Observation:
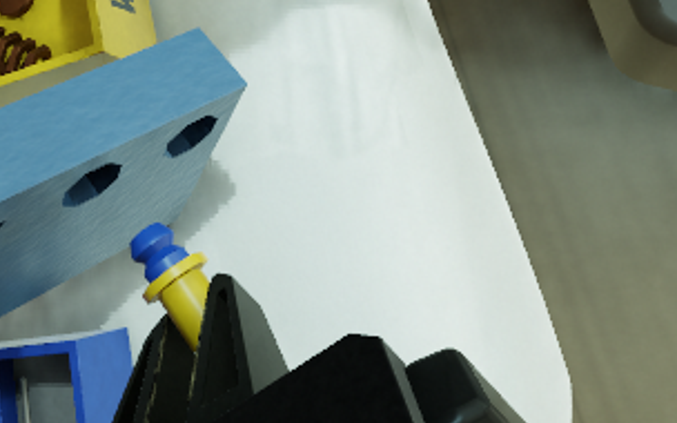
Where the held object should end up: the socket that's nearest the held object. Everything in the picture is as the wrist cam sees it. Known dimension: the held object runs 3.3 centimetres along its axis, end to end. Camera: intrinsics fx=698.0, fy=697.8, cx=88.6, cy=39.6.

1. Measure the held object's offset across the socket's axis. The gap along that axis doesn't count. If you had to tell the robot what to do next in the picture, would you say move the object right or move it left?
I'd say move it left.
